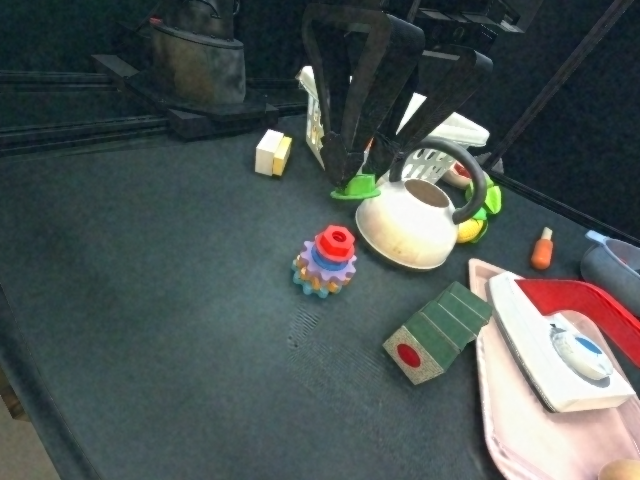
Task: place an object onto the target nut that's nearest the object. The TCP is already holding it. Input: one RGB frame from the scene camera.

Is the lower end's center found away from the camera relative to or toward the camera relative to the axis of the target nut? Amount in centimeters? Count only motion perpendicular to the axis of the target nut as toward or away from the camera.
0.1 cm away
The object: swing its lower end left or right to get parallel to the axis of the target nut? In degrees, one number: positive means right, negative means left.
-24
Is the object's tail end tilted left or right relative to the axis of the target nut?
left
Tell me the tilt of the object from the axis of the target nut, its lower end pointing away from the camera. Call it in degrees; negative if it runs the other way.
-19
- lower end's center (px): (355, 195)
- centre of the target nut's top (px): (339, 236)
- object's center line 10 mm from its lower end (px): (355, 180)
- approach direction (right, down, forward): [-0.25, 0.68, 0.69]
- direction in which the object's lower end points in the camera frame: [0.06, 0.94, 0.35]
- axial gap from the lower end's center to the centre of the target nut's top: 3.9 cm
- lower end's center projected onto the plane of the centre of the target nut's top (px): (338, 234)
